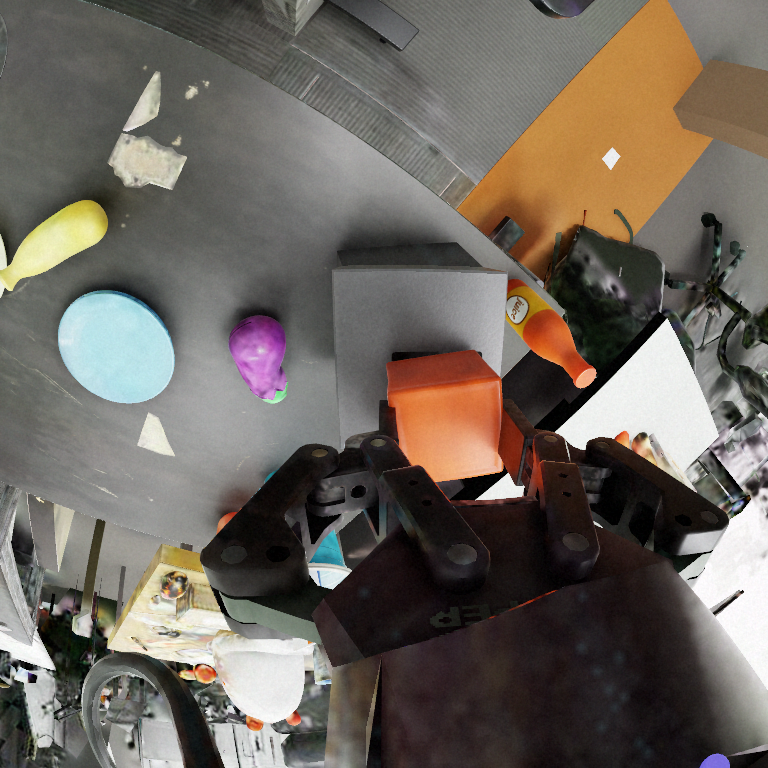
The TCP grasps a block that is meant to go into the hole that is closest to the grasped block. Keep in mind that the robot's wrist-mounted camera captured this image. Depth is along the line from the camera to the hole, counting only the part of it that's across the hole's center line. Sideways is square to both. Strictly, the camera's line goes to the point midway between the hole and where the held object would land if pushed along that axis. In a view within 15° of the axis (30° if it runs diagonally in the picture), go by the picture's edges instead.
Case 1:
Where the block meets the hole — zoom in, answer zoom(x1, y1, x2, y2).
zoom(390, 320, 550, 480)
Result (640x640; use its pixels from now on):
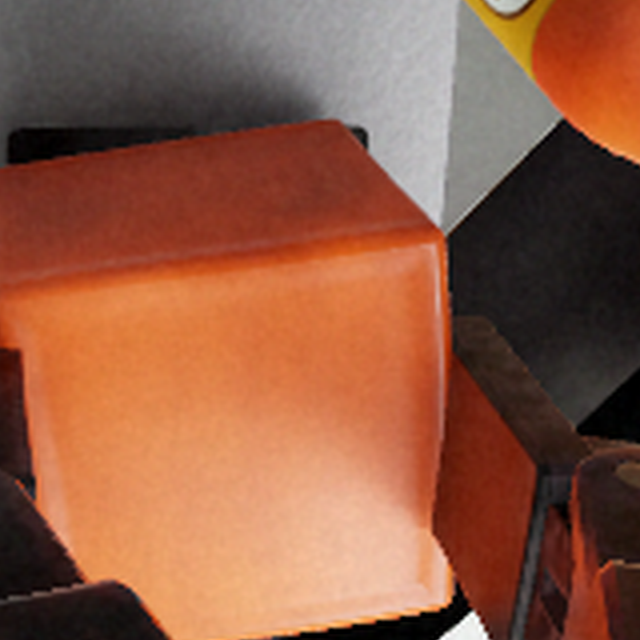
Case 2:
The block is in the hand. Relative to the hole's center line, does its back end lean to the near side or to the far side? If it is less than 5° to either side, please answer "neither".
neither
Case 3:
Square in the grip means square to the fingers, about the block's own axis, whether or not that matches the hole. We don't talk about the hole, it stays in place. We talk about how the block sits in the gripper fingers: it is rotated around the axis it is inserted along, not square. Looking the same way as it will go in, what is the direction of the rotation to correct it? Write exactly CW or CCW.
CW
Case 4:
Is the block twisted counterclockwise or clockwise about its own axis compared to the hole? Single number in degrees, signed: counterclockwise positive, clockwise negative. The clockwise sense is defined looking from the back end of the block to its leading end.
+8.2
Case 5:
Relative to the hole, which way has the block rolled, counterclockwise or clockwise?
counterclockwise
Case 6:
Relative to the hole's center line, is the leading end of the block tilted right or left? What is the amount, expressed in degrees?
0.0°
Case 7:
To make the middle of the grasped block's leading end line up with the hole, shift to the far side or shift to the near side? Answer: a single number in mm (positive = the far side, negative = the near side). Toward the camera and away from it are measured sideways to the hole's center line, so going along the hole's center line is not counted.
-0.2
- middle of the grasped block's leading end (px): (180, 304)
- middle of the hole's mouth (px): (183, 296)
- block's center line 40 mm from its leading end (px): (229, 443)
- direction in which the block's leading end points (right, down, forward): [-0.01, -0.35, 0.94]
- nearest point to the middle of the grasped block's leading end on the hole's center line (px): (185, 301)
